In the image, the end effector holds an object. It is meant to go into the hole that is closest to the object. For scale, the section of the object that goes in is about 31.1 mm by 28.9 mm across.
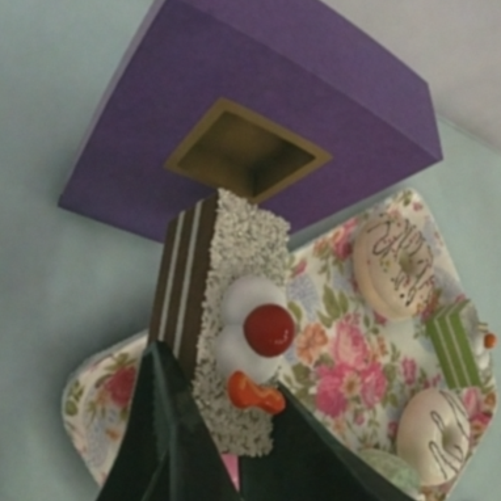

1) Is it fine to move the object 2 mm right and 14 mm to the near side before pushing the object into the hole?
No. Turn the object 7.0° counterclockwise, as seen from its rear end. Then make that move, and push it straight in.

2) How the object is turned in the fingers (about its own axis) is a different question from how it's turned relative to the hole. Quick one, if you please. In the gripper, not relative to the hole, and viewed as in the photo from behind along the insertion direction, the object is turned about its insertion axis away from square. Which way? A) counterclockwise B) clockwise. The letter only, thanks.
B

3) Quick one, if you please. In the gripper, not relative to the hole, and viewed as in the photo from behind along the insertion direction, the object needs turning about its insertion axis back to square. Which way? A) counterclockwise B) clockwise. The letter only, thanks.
A
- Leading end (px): (227, 218)
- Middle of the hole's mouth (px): (242, 160)
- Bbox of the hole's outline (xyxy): [172, 109, 318, 198]
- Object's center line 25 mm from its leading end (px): (219, 291)
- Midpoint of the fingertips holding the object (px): (216, 355)
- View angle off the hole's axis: 55.5°
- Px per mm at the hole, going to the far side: 1.8
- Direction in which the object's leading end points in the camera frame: [0.10, -0.88, 0.46]
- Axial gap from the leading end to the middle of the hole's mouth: 14 mm
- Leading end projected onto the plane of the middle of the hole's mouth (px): (232, 182)
